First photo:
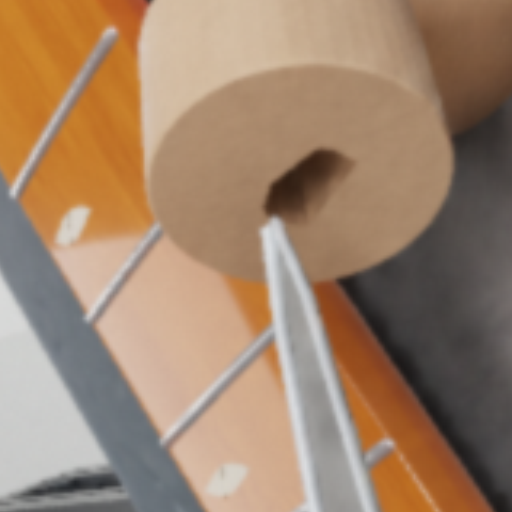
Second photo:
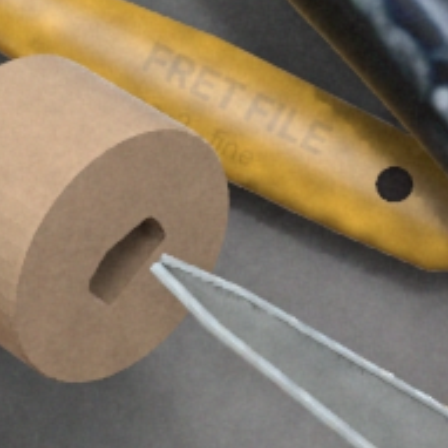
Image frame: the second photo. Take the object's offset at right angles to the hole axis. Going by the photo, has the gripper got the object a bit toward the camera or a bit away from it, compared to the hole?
A bit toward the camera, 5.5 mm.
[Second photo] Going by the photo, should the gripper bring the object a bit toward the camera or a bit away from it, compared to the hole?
A bit away from the camera, 5.5 mm.
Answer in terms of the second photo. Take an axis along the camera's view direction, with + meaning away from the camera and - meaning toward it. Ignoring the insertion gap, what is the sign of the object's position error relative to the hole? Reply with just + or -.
-
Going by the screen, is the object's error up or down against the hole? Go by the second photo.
The error is up on the screen.
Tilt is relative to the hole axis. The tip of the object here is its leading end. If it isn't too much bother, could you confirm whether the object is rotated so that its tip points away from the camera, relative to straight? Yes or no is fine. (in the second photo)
No
